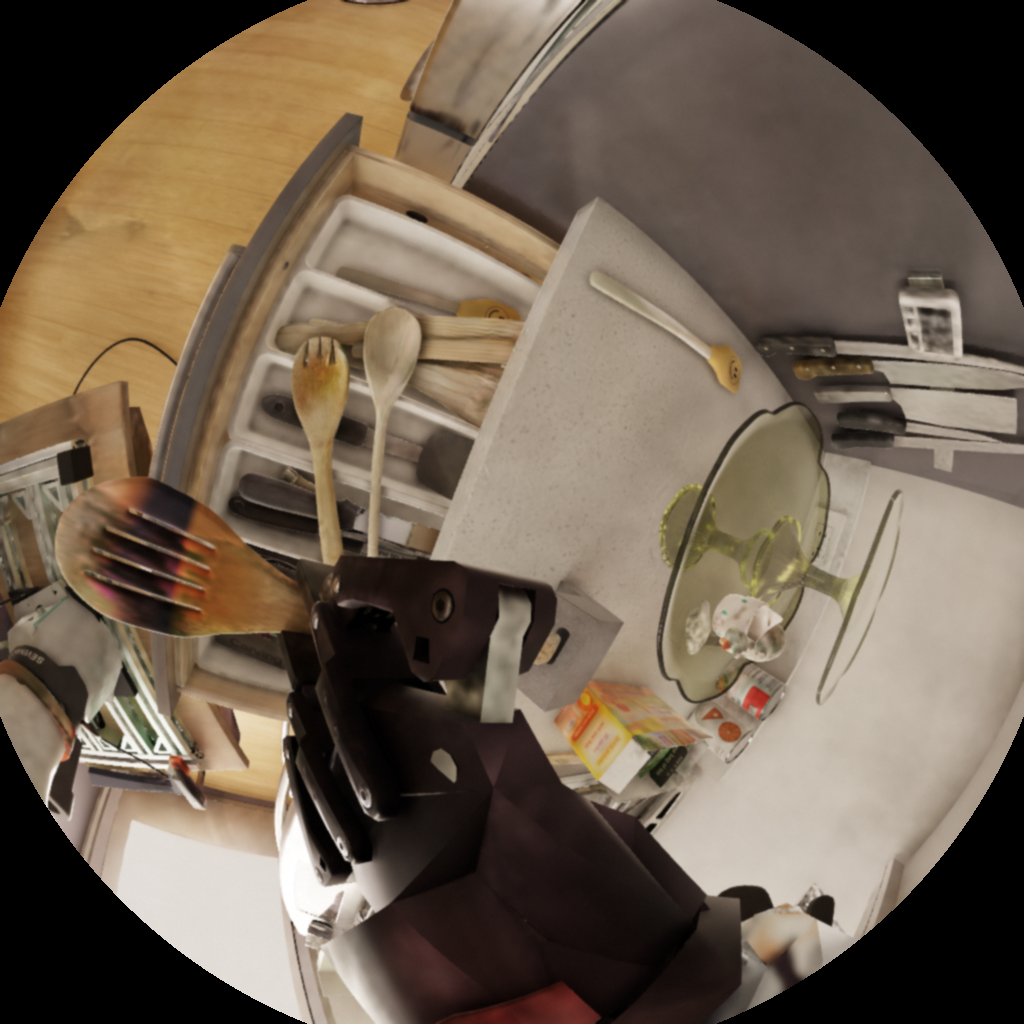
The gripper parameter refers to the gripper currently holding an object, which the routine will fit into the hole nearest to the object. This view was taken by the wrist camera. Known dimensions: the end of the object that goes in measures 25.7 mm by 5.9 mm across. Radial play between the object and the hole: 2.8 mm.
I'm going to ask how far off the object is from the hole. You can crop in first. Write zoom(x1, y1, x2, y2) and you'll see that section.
zoom(520, 600, 620, 700)
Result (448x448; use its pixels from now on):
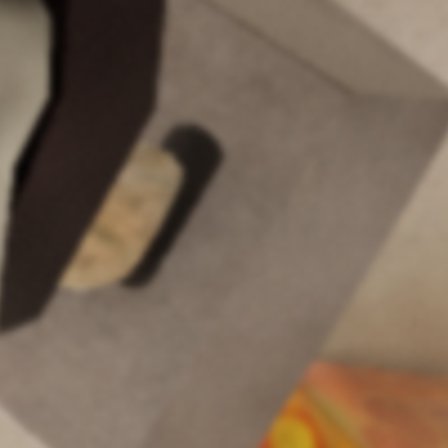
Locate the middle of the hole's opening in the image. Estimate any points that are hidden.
(160, 207)
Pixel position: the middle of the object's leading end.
(154, 220)
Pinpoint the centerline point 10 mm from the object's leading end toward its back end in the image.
(114, 217)
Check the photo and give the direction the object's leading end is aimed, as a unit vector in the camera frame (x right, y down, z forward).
[0.68, 0.32, 0.66]
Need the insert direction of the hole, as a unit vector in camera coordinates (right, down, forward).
[0.60, 0.28, 0.75]
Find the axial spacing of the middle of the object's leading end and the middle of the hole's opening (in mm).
14.7
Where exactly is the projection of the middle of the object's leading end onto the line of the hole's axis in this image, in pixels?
(113, 208)
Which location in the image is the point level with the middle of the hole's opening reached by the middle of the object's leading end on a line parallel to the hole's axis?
(199, 218)
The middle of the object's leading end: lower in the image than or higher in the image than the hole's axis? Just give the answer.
Lower
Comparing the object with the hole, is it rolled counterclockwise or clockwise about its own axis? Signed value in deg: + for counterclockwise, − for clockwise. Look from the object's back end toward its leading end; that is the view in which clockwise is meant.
0
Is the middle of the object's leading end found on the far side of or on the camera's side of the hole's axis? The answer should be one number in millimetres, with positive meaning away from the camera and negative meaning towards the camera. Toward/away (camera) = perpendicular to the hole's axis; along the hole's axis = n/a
-7.5
